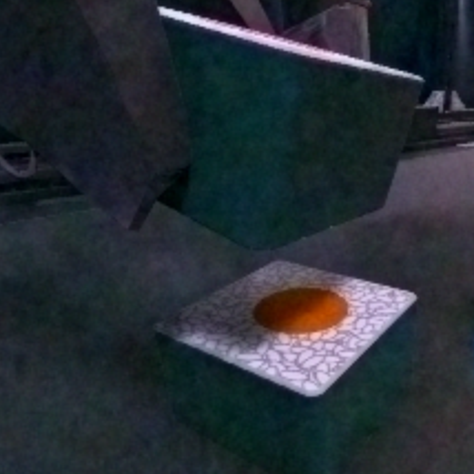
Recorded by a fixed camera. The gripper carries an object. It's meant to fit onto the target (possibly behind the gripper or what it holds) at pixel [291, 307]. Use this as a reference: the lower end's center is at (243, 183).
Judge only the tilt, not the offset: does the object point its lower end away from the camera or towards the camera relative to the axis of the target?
Away

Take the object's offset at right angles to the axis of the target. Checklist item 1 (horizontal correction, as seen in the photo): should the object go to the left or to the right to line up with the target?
Right

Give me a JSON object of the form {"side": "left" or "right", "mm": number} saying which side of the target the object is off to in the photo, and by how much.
{"side": "left", "mm": 6.3}

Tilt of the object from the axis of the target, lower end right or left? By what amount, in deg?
15 deg left

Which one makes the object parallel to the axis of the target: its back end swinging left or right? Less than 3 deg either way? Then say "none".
Left

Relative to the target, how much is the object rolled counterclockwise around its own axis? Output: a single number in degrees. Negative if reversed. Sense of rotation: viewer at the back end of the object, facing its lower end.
3

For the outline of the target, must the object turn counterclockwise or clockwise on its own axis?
Clockwise

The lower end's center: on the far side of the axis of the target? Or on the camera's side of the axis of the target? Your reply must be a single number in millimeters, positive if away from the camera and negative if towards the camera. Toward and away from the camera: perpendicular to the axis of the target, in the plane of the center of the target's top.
-0.8

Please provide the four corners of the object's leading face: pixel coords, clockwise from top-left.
(54, 151), (235, 144), (388, 207), (259, 258)

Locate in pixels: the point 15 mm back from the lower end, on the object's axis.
(258, 84)

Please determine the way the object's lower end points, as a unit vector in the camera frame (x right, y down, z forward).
[-0.25, 0.85, 0.46]

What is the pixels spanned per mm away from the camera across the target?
2.5

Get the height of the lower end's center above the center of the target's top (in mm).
23.9

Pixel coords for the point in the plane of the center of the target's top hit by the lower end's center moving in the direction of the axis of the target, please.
(258, 312)

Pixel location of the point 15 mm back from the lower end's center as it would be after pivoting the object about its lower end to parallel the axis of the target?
(231, 80)

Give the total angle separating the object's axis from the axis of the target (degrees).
16
